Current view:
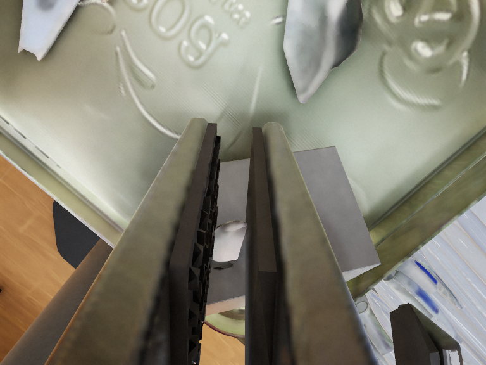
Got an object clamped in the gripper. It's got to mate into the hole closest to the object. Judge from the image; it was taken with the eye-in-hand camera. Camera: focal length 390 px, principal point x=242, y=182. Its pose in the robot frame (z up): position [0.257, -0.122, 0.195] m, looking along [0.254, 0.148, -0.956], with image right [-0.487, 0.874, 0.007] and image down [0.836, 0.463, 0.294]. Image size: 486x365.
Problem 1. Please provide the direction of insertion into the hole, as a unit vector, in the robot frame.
[0.66, 0.19, -0.73]

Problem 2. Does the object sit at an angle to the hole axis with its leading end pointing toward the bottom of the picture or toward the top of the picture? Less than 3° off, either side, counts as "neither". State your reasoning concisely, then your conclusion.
Leading end at x=222, y=259
10 mm back along its center line: x=228, y=238
If it were straight, that would be at x=227, y=248
The difference has a component of 10.0 px toward the top of the picture
At about 4.29 px/mm, that's 10.0 / 4.29 = 2.3 mm
Its tail end leans asin(2.3 / 10) = 13° that way, so its leading end points toward the bottom of the picture
Answer: down

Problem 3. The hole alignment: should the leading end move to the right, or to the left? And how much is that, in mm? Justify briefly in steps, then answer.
Leading end at x=222, y=259, hole at x=220, y=264
Gap along the axis ≈ 30.2 mm
Pushed straight in, it lands at x=211, y=283
Its miss has a component of 8.0 px to the left
Scale that way ≈ 3.12 px/mm
Offset = 8.0 / 3.12 = 2.6 mm
Answer: 2.6 mm right

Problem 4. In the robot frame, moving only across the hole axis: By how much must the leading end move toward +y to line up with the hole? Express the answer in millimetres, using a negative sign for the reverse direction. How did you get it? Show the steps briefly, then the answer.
Move to the right ≈ 2.6 mm, along [-0.39, 0.92, -0.11]
Move toward the bottom of the picture ≈ -6.2 mm, along [0.64, 0.35, 0.68]
y: 2.6 × 0.92 + -6.2 × 0.35 = 0.2 mm
Answer: 0.2

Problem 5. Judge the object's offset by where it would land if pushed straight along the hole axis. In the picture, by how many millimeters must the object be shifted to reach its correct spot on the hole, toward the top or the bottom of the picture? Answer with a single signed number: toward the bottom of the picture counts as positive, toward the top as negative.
-6.2 mm

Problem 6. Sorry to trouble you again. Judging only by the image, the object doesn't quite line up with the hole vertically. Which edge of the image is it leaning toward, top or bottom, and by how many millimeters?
Bottom, 6.2 mm

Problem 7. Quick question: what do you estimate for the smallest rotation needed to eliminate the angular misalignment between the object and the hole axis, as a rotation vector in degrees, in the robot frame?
[-4, 13, 0]

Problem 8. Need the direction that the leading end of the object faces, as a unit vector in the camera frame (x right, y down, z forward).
[-0.18, 0.62, 0.76]
